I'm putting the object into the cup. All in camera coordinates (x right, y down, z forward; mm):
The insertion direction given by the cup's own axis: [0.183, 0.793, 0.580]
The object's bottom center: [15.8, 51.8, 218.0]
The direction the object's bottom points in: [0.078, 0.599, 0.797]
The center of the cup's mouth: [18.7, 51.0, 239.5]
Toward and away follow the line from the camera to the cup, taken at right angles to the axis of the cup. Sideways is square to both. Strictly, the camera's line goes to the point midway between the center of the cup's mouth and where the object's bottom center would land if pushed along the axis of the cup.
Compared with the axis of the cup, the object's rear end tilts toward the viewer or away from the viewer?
toward
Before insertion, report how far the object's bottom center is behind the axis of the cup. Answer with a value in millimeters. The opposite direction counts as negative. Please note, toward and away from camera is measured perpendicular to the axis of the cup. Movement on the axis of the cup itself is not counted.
-18
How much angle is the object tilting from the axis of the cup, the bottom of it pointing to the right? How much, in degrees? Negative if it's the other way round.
-4.0
